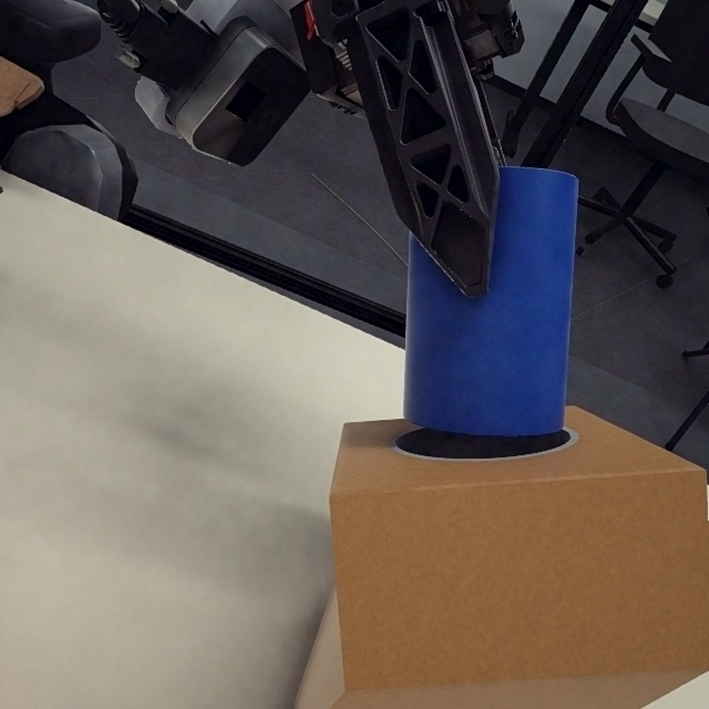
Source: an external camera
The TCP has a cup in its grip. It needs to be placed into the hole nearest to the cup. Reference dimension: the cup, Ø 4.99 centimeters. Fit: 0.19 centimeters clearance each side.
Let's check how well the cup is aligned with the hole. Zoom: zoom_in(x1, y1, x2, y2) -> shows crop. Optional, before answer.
zoom_in(330, 200, 630, 500)
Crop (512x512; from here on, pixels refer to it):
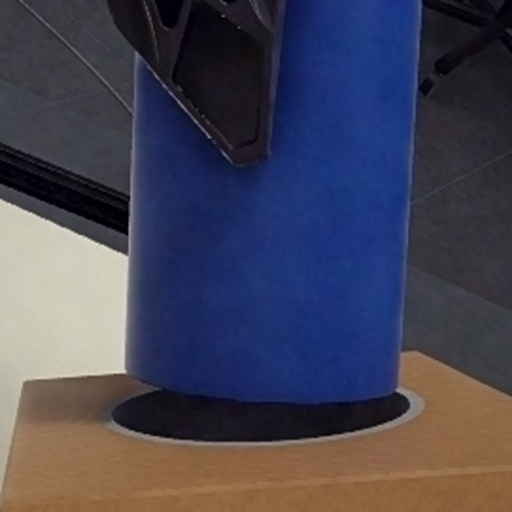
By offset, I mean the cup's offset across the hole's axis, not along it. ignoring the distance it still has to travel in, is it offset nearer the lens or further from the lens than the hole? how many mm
further from the lens, 3.1 mm
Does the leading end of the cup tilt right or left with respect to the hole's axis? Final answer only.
left
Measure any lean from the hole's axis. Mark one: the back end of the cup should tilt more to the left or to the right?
left
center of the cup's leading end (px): (258, 374)
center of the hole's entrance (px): (256, 405)
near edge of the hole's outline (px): (259, 442)
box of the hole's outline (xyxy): [111, 377, 409, 442]
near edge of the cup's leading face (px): (260, 403)
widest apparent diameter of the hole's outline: 298 px
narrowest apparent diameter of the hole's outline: 64 px
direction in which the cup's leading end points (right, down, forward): [-0.03, 1.00, 0.09]
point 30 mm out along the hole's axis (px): (246, 243)
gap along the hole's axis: 5.1 mm
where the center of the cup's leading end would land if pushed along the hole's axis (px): (259, 402)
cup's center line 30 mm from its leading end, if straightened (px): (247, 214)
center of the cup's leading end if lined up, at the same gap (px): (255, 378)
